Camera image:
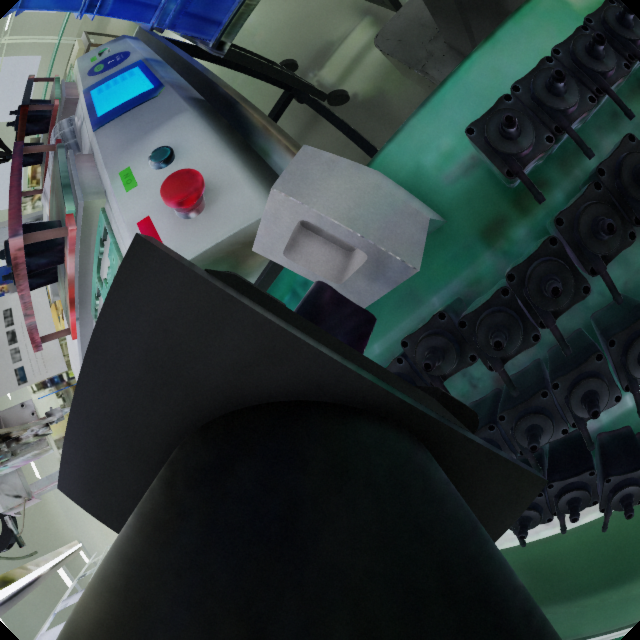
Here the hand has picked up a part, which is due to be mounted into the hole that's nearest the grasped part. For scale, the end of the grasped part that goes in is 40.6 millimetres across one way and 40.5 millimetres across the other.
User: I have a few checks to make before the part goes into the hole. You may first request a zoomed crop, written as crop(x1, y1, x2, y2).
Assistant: crop(240, 170, 490, 420)
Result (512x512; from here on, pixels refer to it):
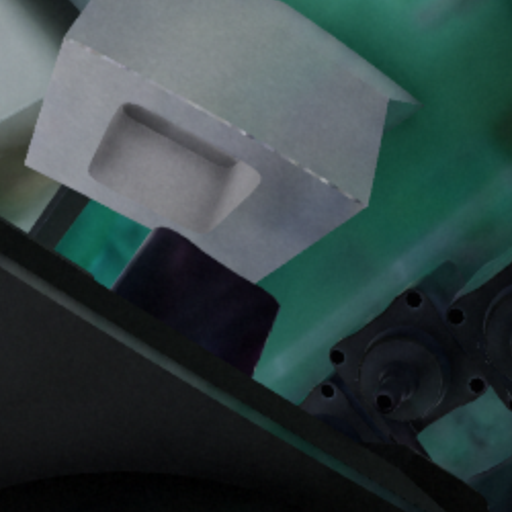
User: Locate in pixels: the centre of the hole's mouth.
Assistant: [168, 174]
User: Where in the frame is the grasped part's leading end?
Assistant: [198, 287]
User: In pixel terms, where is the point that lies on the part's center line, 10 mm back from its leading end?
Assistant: [181, 316]
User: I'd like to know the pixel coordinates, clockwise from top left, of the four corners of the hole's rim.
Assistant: [123, 96], [268, 176], [204, 238], [84, 175]
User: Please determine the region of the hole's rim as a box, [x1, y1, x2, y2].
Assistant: [84, 96, 268, 238]
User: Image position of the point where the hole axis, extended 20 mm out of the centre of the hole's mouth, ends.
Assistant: [143, 229]
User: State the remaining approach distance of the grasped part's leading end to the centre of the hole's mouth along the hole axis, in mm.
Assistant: 29.9 mm
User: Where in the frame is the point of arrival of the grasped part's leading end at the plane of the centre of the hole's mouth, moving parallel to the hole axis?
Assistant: [230, 201]
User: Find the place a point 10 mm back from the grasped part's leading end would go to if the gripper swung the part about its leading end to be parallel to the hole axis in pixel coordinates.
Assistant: [185, 319]
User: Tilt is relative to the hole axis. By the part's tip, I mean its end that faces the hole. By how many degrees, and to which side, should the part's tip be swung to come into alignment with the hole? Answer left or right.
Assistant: 7.8 degrees, left
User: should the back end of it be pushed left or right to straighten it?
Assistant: right
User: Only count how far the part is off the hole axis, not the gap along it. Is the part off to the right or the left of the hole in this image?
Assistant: The right
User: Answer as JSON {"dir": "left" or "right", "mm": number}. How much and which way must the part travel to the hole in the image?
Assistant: {"dir": "left", "mm": 19.6}
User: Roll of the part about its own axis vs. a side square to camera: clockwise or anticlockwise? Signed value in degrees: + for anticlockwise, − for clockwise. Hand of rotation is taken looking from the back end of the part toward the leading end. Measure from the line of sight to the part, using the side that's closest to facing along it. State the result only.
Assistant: -8.0
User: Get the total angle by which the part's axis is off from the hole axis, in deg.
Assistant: 7.8°
